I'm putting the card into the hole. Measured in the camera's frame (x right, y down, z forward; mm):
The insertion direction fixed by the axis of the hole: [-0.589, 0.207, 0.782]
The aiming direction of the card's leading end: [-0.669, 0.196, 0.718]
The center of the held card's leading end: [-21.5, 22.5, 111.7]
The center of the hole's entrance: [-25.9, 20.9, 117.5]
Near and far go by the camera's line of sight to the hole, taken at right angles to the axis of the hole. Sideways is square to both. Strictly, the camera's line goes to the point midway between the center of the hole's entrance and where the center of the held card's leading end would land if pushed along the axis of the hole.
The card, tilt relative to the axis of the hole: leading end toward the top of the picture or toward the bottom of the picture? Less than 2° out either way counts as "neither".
neither
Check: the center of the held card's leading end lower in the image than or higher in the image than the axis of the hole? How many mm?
3.1 mm lower
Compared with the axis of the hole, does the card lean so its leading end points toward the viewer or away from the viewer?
Toward
